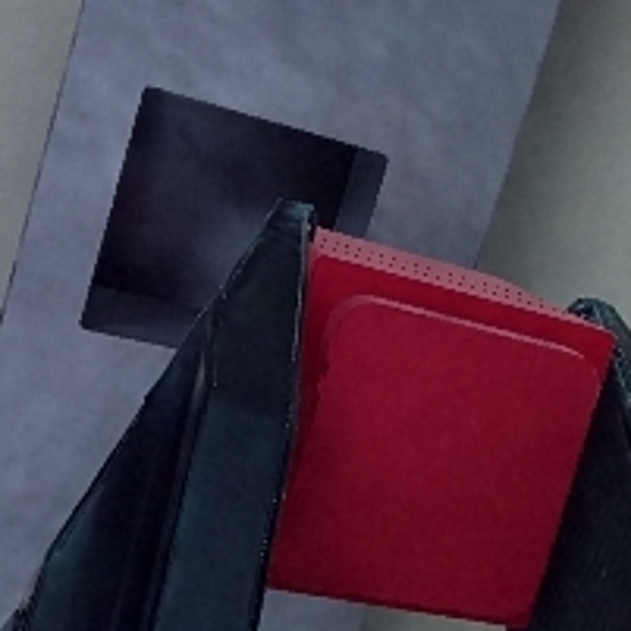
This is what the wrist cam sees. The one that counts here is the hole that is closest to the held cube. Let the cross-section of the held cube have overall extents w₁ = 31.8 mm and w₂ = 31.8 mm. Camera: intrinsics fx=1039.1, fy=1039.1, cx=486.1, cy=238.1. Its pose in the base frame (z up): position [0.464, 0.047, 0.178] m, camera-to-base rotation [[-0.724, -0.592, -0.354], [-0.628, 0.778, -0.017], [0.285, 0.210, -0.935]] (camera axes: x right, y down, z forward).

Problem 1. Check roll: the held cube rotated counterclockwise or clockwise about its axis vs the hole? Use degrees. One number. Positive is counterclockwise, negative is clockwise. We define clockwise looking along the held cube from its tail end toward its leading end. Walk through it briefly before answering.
Across its leading end, its midline runs from (322, 478) to (391, 247)
Matched to the hole, that would run from (324, 478) to (389, 247)
So it's rolled about 1° clockwise
Answer: -1
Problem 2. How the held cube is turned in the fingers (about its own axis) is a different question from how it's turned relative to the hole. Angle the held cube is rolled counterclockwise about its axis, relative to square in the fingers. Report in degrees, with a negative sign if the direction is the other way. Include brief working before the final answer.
Across its leading end, its midline runs from (322, 478) to (391, 247)
Square in the fingers, that would run from (317, 477) to (395, 248)
So it's rolled about 2° counterclockwise
Answer: 2
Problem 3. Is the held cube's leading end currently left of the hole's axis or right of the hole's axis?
Right
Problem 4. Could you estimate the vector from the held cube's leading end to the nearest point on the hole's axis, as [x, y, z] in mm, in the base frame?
[20.2, -2.3, 0.0]
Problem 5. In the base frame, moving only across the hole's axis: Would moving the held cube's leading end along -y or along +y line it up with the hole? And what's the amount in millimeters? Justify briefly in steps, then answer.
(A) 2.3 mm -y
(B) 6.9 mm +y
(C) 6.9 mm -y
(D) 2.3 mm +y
Move right ≈ -7.9 mm, along [-0.49, -0.87, 0.00]
Move farther from the camera ≈ -18.7 mm, along [-0.87, 0.49, 0.00]
y: -7.9 × -0.87 + -18.7 × 0.49 = -2.3 mm
Answer: A
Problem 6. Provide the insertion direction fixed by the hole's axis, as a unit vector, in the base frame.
[0.00, 0.00, -1.00]
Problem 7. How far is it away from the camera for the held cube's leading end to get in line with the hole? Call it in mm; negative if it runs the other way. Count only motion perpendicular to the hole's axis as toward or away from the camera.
-18.7
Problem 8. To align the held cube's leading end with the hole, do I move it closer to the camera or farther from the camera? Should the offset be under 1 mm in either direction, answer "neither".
Closer
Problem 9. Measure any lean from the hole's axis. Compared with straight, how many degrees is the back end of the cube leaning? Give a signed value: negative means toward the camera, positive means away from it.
-5°
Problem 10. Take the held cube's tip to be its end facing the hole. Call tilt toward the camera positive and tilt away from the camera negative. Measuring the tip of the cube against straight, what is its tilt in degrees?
-5°
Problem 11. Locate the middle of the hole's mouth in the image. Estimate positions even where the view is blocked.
(238, 239)
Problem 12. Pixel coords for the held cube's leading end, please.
(356, 363)
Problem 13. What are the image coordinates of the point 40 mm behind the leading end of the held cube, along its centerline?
(434, 459)
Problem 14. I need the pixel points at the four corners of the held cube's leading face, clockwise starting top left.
(273, 214), (500, 278), (433, 500), (202, 454)
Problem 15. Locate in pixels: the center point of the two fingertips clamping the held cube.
(451, 259)
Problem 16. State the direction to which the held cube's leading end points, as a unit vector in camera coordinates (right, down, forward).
[-0.30, -0.12, 0.95]
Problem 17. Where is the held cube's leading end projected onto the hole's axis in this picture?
(243, 260)
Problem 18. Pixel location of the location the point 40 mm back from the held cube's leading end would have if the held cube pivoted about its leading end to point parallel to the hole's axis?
(427, 497)
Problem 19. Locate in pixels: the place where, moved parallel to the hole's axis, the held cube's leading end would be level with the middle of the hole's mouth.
(342, 336)
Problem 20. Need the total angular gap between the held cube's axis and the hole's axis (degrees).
6 deg
